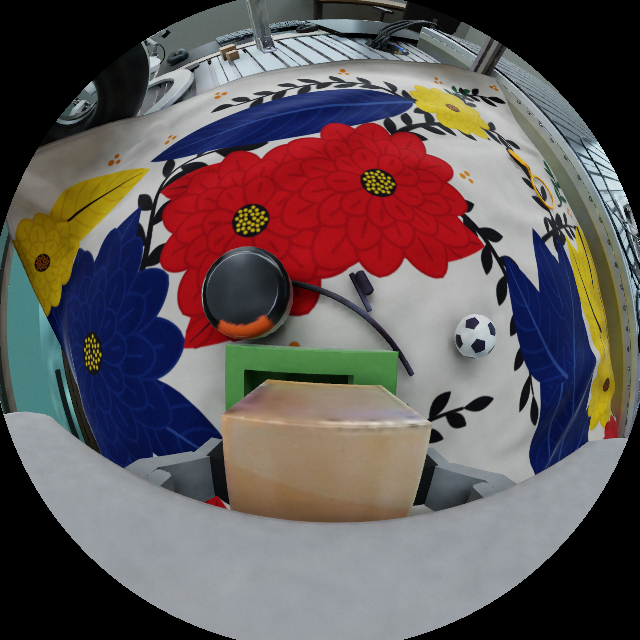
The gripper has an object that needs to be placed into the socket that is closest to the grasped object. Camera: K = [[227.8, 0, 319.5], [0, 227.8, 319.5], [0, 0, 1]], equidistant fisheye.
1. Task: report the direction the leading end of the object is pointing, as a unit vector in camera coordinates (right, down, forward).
[0.00, 0.08, 1.00]

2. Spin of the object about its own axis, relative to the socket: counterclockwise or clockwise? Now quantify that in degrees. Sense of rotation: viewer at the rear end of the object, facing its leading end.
1° clockwise

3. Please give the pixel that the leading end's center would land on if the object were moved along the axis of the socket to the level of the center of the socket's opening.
(320, 427)

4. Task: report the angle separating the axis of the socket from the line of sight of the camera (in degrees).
22

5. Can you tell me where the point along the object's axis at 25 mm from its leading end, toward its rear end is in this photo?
(321, 459)

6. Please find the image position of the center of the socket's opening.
(296, 425)

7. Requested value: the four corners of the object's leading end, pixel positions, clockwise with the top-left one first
(267, 378), (381, 385), (368, 480), (266, 475)
